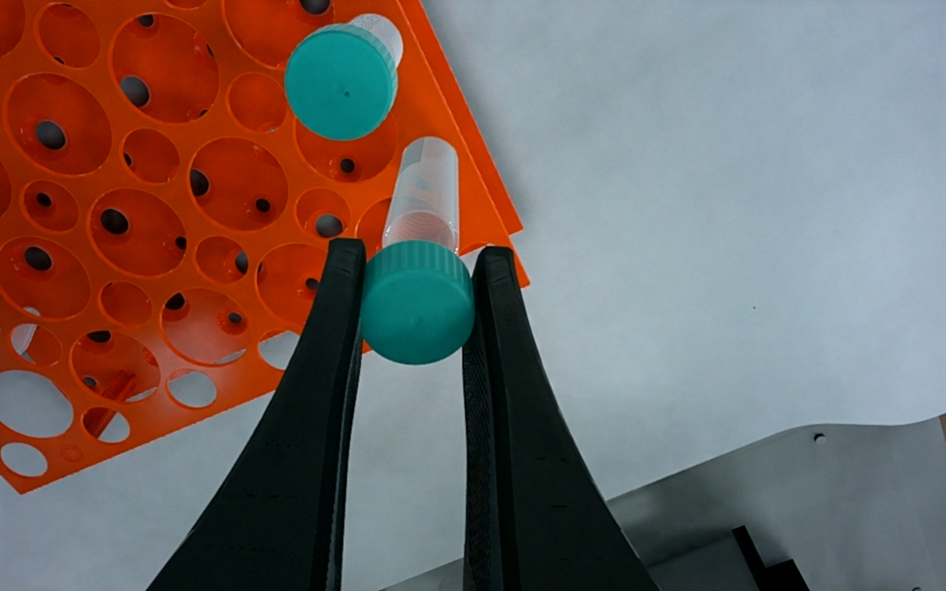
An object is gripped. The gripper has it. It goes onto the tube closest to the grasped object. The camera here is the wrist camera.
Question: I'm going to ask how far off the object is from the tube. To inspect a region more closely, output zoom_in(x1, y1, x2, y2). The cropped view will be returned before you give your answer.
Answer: zoom_in(330, 200, 520, 390)
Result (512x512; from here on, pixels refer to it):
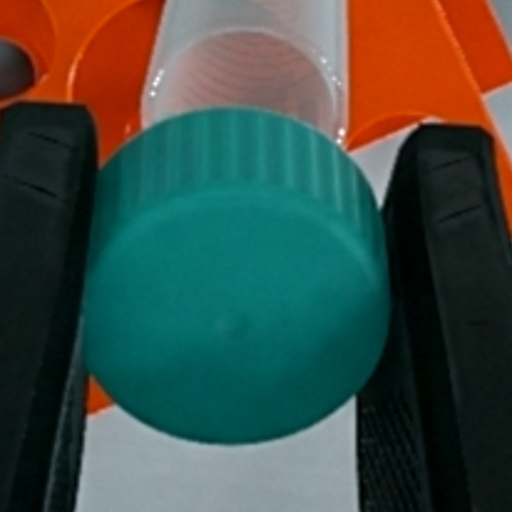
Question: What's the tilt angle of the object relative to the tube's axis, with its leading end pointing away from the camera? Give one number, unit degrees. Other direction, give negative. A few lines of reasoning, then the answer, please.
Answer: If it were straight, the object would be seen about 27° from end-on
It's seen about 32° from end-on
Its tail end leans 32 - 27 = 5° away from the camera, so its leading end points towards the camera
So: -5
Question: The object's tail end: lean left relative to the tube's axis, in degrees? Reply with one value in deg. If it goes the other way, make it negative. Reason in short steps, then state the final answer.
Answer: Leading end at (231,239)
10 mm back along its center line: (232,320)
If it were straight, that would be at (222,307)
The difference has a component of 12.4 px right
At about 15.22 px/mm, that's 12.4 / 15.22 = 0.8 mm
Its tail end leans asin(0.8 / 10) = 5° that way, so its leading end points left
So: -5
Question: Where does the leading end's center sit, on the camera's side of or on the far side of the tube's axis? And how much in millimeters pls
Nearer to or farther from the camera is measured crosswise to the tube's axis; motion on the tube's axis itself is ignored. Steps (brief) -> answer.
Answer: Leading end at (231,239), tube at (244,116)
Gap along the axis ≈ 21.4 mm
Pushed straight on, it lands at (246,121)
Its miss has a component of 4.0 px away from the camera
Scale that way ≈ 11.51 px/mm
Offset = 4.0 / 11.51 = 0.3 mm
So: Far side, 0.3 mm
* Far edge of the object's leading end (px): (213,362)
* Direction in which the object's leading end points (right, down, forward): [-0.08, -0.54, 0.84]
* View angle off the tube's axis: 23 deg
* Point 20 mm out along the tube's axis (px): (230,226)
